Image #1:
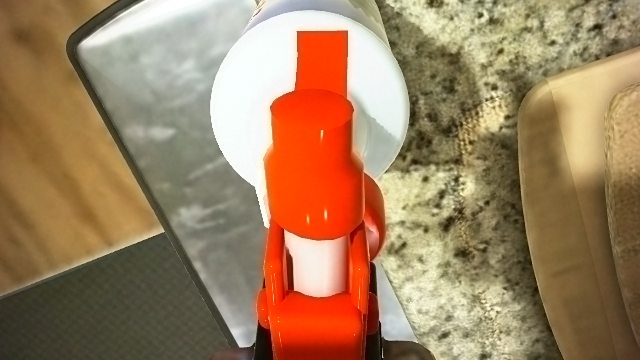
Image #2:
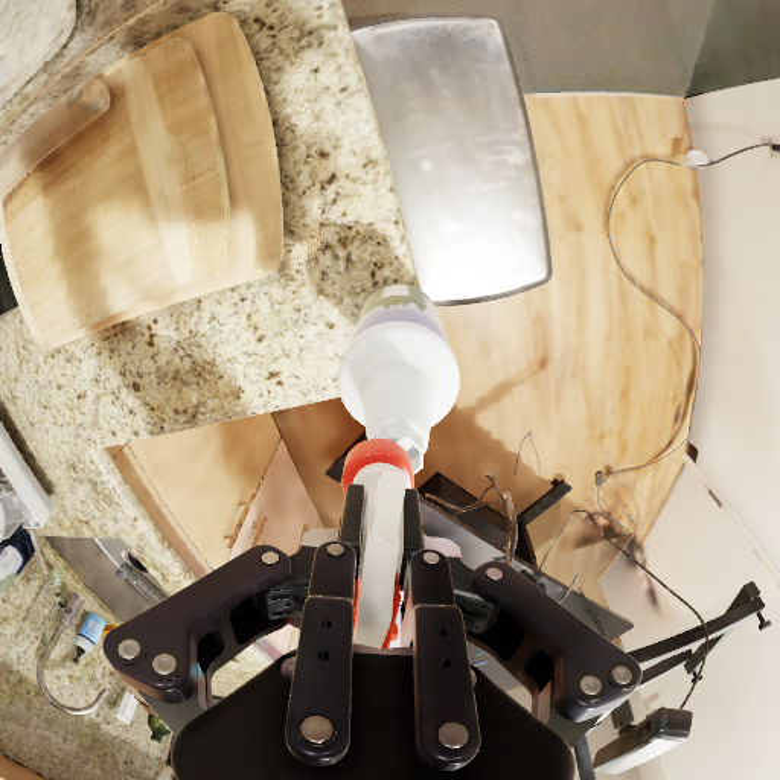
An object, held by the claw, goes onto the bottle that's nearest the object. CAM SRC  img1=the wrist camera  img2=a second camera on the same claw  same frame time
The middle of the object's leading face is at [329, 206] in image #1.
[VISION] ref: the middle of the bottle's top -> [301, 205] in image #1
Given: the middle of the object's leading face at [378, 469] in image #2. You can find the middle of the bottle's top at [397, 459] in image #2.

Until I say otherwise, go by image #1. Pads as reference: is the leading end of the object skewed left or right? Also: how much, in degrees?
1° right
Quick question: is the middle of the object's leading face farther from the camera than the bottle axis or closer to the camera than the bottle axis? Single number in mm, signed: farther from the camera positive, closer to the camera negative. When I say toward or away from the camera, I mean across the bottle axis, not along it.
-3.4
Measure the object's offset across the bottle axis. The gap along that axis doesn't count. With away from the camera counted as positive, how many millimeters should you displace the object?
3.4 mm
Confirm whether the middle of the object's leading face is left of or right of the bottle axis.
Right
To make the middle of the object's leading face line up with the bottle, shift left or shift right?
Left
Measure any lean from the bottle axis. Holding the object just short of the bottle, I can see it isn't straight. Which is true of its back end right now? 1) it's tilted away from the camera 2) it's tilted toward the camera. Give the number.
1
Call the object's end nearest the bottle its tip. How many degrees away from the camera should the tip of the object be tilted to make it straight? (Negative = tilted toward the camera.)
12°
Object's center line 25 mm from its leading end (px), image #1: [327, 263]
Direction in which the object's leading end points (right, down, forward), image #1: [0.04, -0.59, 0.80]
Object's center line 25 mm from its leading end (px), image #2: [378, 495]
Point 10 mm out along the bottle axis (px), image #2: [397, 471]
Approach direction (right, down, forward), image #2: [0.03, -0.45, 0.89]
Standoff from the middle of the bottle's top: 6.7 mm
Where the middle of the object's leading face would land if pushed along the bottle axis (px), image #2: [378, 461]
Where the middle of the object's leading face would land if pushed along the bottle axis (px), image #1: [329, 197]
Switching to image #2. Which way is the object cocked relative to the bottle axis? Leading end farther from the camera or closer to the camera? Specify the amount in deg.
11° farther
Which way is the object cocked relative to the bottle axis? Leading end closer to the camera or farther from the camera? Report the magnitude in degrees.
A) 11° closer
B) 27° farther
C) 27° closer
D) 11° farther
D
